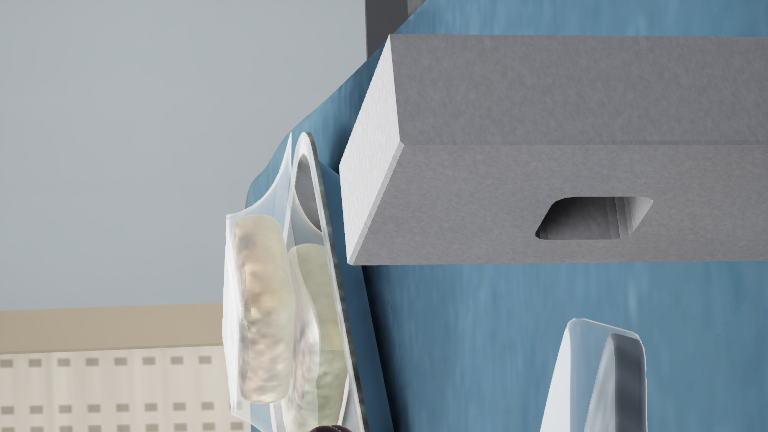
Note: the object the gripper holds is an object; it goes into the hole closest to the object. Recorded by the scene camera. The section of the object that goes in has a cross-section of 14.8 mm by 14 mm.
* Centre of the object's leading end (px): (605,323)
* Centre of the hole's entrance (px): (593,218)
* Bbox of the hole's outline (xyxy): [530, 196, 657, 240]
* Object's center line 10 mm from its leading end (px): (598,374)
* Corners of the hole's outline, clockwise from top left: (556,196), (657,196), (628,239), (530,240)
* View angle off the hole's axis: 67°
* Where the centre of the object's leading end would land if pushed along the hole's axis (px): (591,218)

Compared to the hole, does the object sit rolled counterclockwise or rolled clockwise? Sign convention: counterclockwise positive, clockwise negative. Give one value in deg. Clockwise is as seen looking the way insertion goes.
-6

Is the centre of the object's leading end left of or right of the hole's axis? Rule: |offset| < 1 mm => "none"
none

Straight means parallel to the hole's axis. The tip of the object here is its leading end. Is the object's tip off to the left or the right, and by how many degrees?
The right, 13°

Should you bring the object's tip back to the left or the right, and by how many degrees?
The left, 13°

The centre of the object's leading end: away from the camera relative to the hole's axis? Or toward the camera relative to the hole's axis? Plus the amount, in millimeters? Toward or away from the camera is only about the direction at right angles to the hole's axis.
0.1 mm toward

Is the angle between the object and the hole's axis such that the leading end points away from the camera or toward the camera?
Away

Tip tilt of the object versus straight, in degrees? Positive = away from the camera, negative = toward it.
+6°

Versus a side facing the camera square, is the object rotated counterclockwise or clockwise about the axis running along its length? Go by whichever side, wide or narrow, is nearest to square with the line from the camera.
Clockwise
